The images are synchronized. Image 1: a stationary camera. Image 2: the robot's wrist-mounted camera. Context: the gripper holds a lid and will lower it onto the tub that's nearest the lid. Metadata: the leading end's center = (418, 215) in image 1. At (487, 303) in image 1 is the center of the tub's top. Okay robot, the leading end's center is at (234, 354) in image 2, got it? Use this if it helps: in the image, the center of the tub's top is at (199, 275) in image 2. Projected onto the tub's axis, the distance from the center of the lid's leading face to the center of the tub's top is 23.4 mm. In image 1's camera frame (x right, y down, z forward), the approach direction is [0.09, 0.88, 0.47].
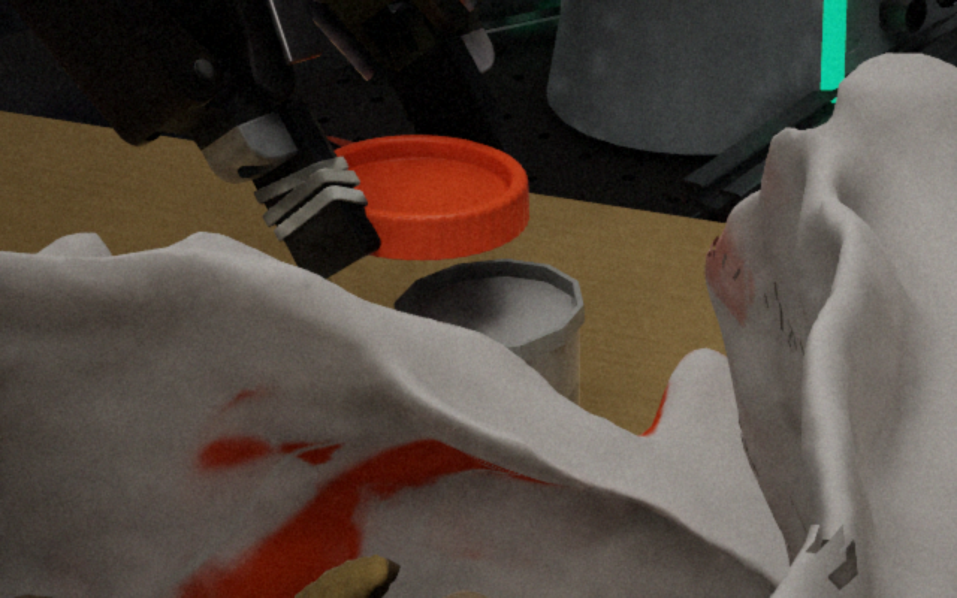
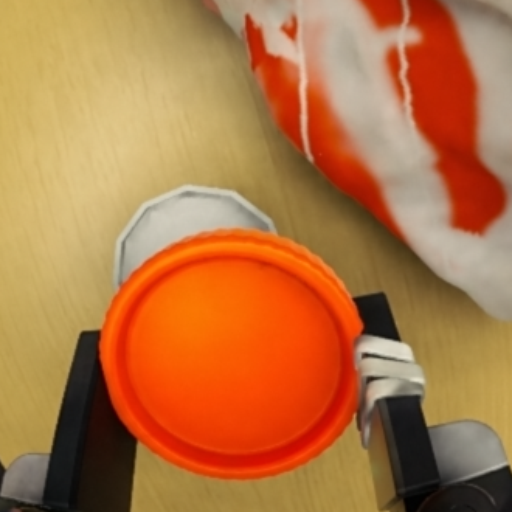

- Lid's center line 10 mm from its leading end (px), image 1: (418, 175)
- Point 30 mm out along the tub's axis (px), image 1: (476, 189)
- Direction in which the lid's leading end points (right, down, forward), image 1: [-0.02, 0.90, 0.43]
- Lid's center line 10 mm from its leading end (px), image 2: (228, 375)
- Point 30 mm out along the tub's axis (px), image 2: (186, 311)
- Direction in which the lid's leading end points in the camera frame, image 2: [0.13, -0.02, 0.99]
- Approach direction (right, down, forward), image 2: [0.01, -0.06, 1.00]
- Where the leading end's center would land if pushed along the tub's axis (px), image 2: (233, 317)
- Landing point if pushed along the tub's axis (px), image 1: (428, 303)
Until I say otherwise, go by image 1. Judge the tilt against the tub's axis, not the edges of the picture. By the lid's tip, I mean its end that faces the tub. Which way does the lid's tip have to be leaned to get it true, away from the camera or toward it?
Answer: Away
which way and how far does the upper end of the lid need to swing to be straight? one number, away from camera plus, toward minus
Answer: -2°
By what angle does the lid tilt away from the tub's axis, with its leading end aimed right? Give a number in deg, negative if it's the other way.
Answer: -6
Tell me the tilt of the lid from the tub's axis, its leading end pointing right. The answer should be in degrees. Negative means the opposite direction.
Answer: -6
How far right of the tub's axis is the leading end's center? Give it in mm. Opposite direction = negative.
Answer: -14
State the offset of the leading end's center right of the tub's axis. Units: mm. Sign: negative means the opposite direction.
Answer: -14
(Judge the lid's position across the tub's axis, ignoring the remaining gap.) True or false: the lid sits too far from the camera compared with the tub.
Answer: True
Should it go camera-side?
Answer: Yes.
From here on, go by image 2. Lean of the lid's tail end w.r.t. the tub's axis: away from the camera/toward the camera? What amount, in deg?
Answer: Toward, 1°
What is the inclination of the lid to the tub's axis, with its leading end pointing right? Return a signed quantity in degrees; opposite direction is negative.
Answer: 7
